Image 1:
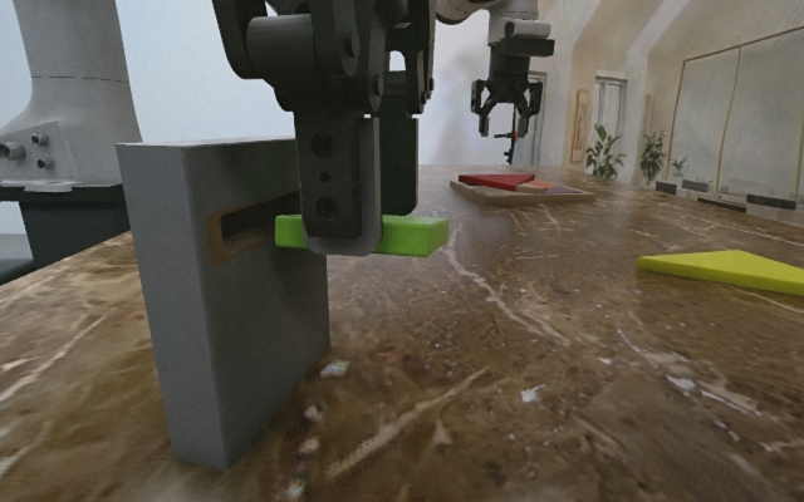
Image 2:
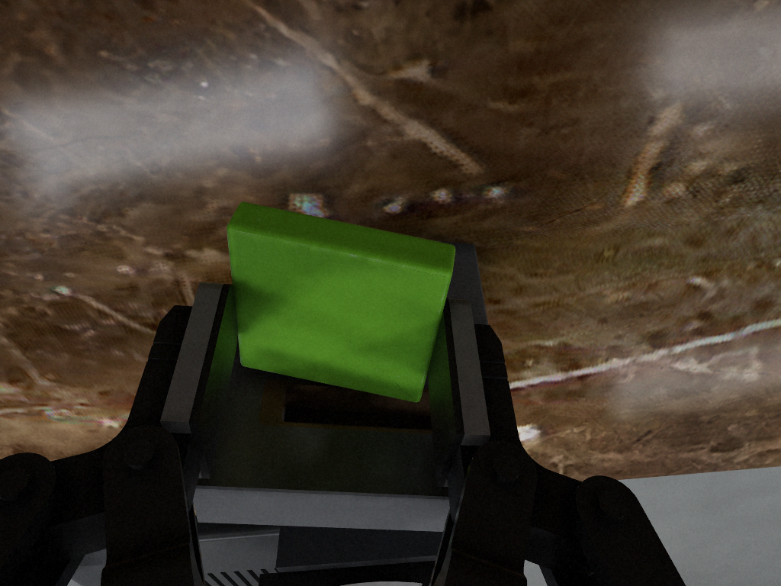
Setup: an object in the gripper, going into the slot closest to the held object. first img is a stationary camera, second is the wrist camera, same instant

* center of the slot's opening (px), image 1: (270, 217)
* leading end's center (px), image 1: (308, 226)
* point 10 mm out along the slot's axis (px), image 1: (297, 219)
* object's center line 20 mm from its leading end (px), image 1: (360, 230)
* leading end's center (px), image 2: (333, 371)
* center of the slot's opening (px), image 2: (377, 407)
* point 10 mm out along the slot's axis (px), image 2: (381, 386)
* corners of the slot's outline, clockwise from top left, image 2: (285, 383), (466, 395), (470, 432), (280, 421)
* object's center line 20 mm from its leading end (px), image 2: (337, 323)
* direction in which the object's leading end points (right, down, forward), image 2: [-0.12, 0.69, 0.72]
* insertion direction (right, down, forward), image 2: [-0.13, 0.69, 0.71]
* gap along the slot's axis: 7 mm
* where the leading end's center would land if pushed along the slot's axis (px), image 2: (331, 387)
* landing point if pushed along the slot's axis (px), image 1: (289, 225)

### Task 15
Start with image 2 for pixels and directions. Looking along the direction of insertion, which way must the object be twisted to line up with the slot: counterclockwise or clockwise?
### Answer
counterclockwise

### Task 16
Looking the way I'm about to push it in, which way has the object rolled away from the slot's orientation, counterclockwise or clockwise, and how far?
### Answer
Clockwise, 10°.

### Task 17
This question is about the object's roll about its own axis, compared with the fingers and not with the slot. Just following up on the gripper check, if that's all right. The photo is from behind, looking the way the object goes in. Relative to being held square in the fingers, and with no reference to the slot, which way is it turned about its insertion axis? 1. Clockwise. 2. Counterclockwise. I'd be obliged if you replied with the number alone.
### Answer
1

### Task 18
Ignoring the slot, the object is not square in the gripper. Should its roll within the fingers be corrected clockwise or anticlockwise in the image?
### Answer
Anticlockwise

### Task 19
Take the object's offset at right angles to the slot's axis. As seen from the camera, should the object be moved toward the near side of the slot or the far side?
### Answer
near

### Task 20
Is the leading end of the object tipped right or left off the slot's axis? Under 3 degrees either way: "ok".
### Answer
ok

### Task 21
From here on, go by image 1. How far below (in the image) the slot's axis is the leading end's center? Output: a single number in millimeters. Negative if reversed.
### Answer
2

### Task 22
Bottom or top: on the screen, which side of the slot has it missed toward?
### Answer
bottom
